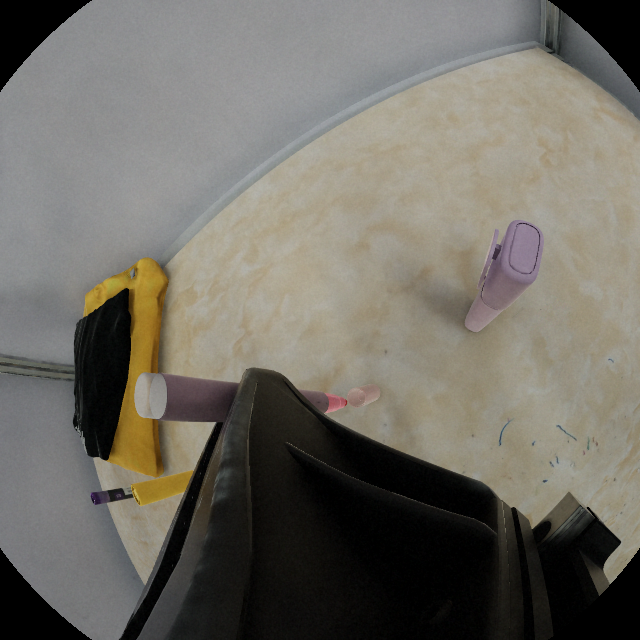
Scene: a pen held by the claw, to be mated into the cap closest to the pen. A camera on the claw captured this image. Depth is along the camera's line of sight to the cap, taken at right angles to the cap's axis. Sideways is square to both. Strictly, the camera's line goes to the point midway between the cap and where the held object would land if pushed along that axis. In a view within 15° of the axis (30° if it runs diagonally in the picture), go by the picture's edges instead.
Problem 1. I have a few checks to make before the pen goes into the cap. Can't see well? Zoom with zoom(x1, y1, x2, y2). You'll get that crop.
zoom(310, 340, 410, 440)
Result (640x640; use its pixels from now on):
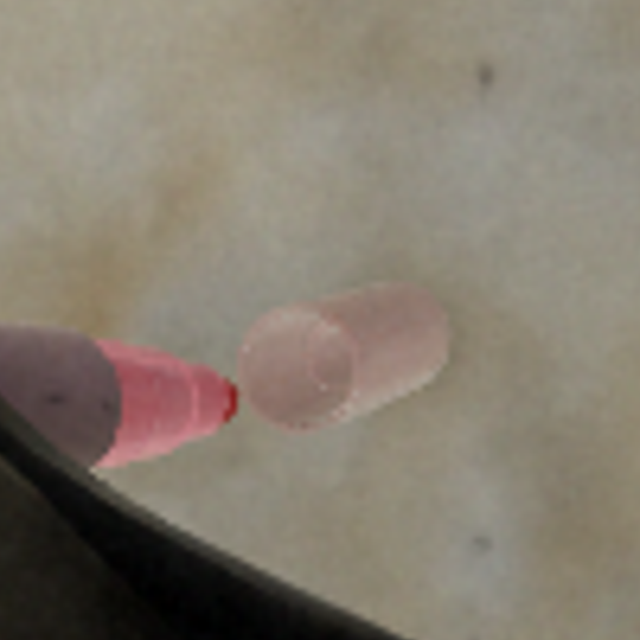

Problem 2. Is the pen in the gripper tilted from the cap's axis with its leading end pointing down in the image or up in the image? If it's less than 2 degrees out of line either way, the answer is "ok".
down

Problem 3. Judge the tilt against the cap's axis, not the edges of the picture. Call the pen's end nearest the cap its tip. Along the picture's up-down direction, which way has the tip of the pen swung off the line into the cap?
Downward

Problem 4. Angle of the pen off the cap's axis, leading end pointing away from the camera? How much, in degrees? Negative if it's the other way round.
-7

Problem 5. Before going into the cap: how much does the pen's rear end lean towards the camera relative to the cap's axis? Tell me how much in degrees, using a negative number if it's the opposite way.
-7

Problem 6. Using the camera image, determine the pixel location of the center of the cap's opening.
(297, 369)

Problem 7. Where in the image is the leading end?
(228, 400)

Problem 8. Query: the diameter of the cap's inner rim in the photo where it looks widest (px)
113

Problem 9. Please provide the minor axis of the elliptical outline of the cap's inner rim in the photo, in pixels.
109

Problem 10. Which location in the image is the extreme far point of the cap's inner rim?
(246, 387)

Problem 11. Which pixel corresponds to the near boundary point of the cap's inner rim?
(350, 351)

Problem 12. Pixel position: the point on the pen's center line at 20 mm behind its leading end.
(101, 404)

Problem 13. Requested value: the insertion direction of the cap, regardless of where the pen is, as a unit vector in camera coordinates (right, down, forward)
[0.40, 0.18, 0.90]

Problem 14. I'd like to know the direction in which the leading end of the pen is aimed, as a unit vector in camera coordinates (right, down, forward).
[0.54, 0.24, 0.81]

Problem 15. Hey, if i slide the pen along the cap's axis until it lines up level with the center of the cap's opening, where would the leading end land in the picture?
(305, 373)

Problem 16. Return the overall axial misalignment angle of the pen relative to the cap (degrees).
10
